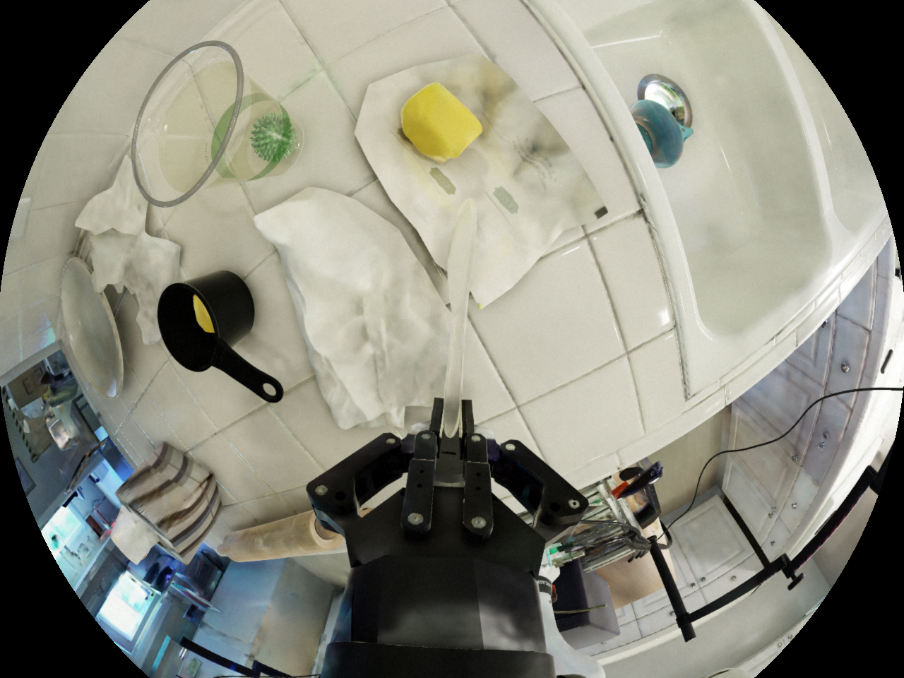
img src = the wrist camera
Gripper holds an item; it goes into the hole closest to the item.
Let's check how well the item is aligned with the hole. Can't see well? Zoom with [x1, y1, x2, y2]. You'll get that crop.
[390, 380, 490, 480]
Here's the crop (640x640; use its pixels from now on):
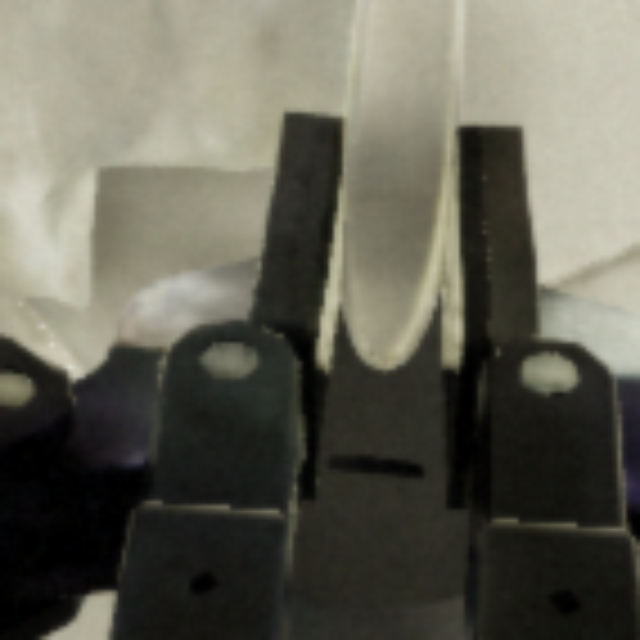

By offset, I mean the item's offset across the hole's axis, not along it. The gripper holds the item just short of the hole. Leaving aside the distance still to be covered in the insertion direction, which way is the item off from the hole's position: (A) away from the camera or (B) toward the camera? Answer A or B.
B

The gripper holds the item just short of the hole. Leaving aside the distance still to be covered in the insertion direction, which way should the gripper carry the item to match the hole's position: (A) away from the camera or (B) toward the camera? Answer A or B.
A

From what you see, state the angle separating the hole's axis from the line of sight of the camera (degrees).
47

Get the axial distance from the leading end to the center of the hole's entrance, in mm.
19.1

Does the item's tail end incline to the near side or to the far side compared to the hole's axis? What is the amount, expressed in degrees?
1 degree to the far side

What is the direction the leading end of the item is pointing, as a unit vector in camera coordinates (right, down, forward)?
[-0.07, 0.93, 0.35]

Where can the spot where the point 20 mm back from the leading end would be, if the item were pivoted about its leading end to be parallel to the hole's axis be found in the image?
(390, 223)

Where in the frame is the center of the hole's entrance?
(375, 465)

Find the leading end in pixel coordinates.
(381, 366)

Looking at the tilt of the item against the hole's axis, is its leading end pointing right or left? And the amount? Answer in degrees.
1 degree left
